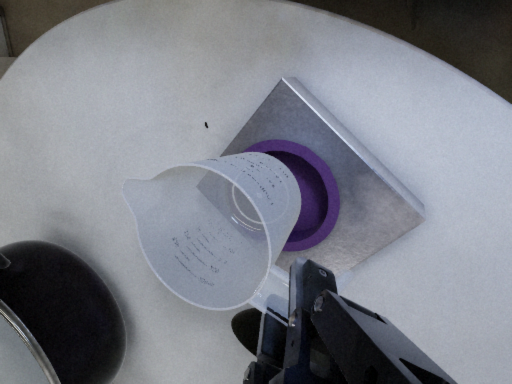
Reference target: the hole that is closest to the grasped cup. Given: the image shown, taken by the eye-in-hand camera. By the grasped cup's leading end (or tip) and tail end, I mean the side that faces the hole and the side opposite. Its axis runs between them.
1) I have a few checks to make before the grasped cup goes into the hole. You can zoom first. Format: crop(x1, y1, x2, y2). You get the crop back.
crop(140, 100, 390, 350)
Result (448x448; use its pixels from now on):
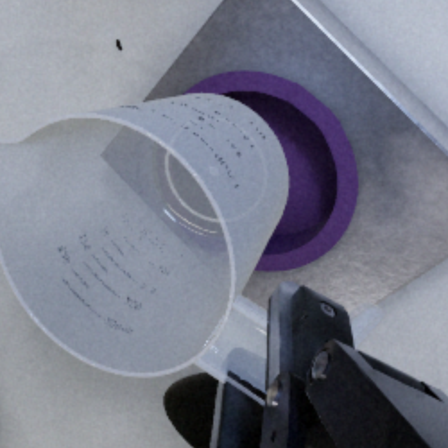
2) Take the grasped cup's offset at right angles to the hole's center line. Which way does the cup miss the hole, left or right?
left
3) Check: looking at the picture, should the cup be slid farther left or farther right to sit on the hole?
Farther right
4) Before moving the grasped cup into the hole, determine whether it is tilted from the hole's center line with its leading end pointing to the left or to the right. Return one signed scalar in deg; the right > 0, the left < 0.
-1
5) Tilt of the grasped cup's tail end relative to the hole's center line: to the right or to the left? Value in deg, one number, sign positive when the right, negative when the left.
+1
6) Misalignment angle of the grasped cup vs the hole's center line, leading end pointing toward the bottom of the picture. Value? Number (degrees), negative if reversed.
+3
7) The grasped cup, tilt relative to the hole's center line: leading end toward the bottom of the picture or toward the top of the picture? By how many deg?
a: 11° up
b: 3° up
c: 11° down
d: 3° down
d
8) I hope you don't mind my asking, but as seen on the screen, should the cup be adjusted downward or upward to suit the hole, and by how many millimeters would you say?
Downward, 3 mm
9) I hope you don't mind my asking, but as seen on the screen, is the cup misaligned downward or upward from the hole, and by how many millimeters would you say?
Upward, 3 mm
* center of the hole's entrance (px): [250, 177]
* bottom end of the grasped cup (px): [215, 170]
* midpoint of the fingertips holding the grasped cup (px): [281, 332]
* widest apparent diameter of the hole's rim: 175 px
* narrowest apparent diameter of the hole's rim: 154 px
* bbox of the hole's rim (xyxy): [173, 90, 337, 254]
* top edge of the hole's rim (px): [252, 90]
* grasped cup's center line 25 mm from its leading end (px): [190, 188]
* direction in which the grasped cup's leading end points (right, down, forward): [0.39, -0.27, 0.88]
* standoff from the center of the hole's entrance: 6 mm
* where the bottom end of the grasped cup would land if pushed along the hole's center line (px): [220, 166]
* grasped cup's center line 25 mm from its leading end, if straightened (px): [189, 192]
